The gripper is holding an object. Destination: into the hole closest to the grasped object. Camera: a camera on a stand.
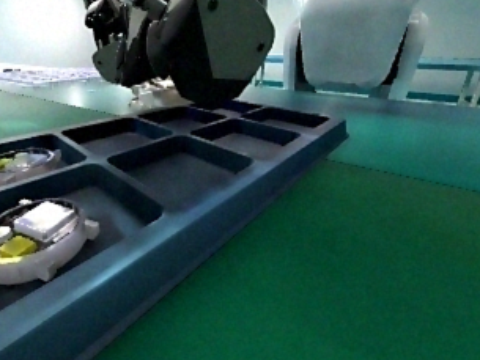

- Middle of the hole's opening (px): [180, 159]
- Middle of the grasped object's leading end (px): [174, 97]
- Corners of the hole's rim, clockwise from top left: [103, 159], [181, 134], [257, 160], [179, 205]
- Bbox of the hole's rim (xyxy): [103, 134, 257, 205]
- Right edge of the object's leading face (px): [206, 94]
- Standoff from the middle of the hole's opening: 34 mm
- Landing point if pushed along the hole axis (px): [174, 152]
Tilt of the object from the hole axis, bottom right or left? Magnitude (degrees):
Right, 6.7 degrees
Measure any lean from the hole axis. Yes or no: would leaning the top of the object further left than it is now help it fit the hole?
no
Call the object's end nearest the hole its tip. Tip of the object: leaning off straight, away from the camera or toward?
Away
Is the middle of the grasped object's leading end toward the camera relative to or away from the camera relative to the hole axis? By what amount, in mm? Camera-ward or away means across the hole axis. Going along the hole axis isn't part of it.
Away, 10 mm
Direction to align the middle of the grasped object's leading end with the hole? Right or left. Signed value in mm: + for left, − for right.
-3
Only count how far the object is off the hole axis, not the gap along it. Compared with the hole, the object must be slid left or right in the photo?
Right
